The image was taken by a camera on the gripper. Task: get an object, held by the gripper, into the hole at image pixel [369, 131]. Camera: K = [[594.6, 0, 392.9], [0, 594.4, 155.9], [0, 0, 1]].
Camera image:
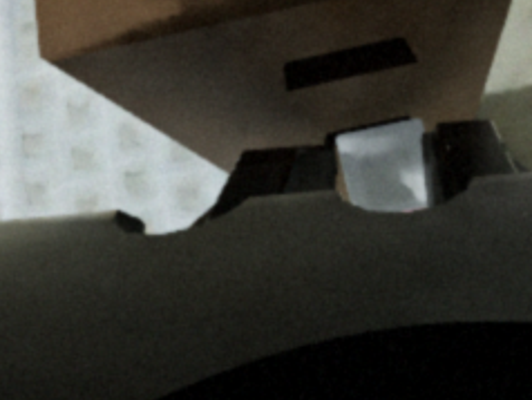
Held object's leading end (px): (378, 129)
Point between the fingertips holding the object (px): (384, 151)
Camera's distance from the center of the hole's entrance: 11.9 cm
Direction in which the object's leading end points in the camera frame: [-0.21, -0.95, -0.21]
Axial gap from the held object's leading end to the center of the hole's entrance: 4 mm
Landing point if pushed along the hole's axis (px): (373, 109)
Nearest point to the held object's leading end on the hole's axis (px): (373, 149)
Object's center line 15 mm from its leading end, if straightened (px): (396, 211)
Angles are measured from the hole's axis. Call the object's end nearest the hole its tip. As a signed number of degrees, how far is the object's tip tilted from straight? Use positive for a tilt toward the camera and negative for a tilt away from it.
+26°
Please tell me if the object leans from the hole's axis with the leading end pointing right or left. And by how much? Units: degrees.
0 degrees
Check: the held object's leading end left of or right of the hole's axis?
Right
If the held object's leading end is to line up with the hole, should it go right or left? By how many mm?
Left, 2 mm
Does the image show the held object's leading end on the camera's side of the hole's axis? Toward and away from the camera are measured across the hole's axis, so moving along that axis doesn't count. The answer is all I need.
Yes
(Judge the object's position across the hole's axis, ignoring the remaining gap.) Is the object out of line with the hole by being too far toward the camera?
Yes
